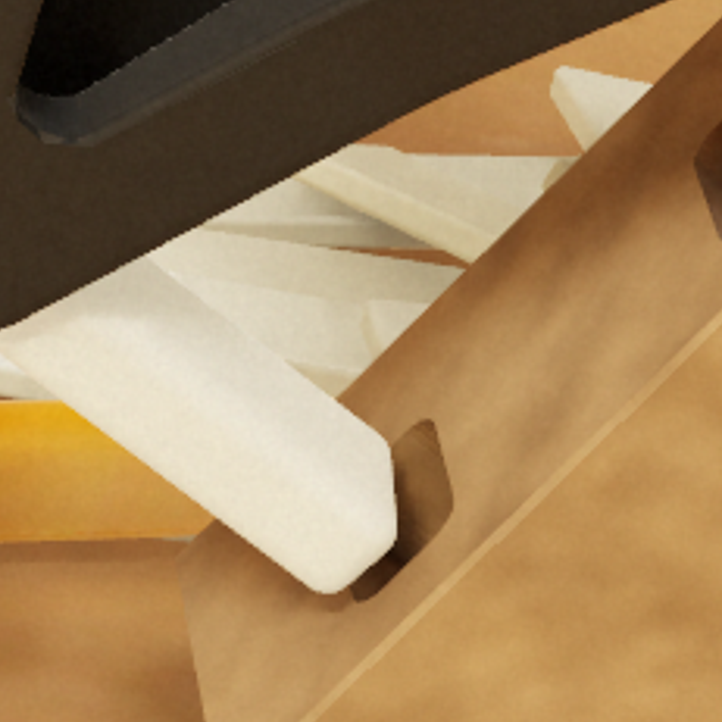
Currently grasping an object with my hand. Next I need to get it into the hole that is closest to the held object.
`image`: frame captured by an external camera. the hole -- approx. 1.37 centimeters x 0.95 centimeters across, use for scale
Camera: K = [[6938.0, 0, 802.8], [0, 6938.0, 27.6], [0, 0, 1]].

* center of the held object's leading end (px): (365, 526)
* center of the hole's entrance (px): (393, 509)
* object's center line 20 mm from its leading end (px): (139, 353)
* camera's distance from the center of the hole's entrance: 45.1 cm
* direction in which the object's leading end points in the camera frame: [0.69, 0.58, 0.44]
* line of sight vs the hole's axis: 64 deg
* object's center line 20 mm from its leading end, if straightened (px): (136, 354)
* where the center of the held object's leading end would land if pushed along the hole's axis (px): (380, 537)
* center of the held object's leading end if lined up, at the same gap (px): (378, 498)
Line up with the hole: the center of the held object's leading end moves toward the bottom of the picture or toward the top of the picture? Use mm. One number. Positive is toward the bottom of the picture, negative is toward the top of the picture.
-1.9
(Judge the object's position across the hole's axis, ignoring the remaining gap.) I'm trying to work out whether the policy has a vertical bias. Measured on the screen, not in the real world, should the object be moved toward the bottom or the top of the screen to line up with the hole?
Top
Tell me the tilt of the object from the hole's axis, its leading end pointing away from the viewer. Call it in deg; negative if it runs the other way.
1
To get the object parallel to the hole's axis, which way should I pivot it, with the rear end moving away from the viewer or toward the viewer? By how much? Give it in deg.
away, 1 deg
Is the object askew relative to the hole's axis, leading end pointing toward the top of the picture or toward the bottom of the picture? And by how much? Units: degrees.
0 deg
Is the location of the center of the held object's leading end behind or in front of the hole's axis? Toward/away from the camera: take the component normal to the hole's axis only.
in front
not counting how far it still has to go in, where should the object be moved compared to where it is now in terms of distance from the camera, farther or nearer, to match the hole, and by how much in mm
farther, 0.9 mm
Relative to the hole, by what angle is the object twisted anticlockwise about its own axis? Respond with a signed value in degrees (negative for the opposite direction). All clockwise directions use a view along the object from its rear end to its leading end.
-6
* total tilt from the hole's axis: 1 deg
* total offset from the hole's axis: 2.1 mm
